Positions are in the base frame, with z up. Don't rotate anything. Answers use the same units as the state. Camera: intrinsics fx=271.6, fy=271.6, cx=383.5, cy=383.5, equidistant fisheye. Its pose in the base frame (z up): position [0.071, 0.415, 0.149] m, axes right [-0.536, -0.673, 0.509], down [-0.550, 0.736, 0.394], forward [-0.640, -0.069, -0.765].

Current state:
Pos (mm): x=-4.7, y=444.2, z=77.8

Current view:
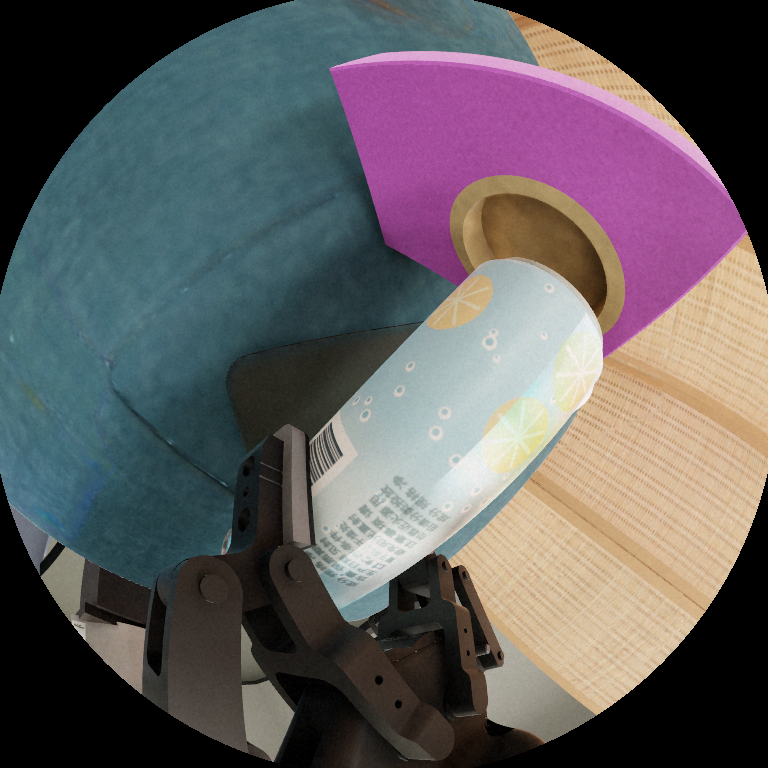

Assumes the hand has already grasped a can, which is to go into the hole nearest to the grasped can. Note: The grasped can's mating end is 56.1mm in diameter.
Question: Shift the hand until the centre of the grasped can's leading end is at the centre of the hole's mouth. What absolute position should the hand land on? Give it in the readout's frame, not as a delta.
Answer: x=4.6, y=432.6, z=66.9
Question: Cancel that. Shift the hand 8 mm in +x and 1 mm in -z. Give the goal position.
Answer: x=3.3, y=444.2, z=76.8
